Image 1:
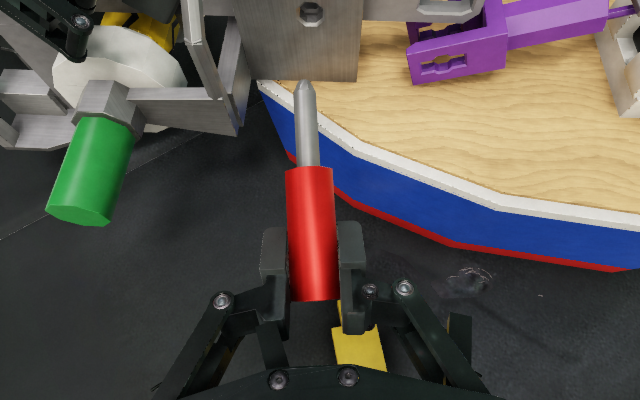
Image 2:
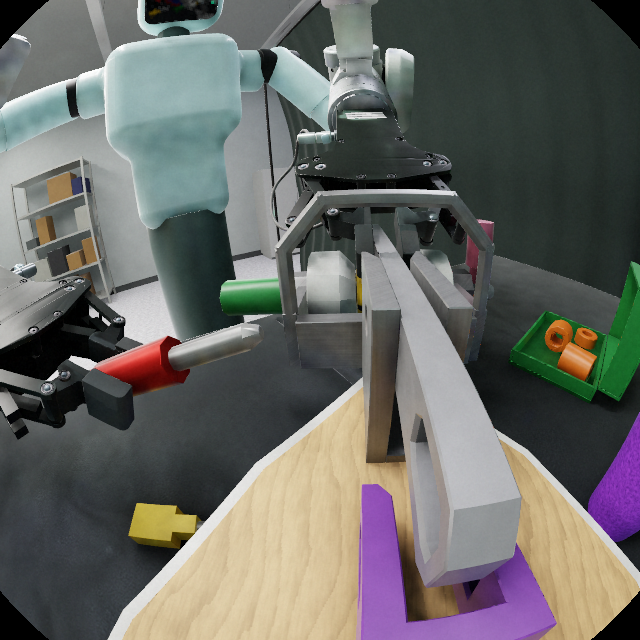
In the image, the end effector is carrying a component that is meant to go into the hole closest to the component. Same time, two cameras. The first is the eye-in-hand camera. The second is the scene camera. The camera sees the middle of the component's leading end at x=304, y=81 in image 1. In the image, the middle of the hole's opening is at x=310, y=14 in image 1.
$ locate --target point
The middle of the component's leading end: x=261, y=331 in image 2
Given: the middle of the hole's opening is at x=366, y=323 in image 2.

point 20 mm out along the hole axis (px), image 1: x=306, y=53
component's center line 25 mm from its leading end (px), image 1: x=307, y=148
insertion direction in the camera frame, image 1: [0.06, -0.91, 0.41]
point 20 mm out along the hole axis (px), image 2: x=296, y=324
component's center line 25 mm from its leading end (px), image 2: x=194, y=353
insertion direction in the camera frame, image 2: [0.99, -0.03, -0.12]
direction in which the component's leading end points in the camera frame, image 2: [0.95, -0.29, -0.12]
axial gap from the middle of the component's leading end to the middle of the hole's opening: 31 mm
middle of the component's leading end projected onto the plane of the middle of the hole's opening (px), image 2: x=366, y=329
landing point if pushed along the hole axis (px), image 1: x=310, y=19
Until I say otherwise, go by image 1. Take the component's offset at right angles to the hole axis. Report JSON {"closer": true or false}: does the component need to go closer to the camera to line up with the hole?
{"closer": true}
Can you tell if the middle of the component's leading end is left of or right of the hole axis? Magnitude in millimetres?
0 mm
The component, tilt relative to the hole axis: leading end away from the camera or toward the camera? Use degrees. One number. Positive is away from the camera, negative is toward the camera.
-13.3
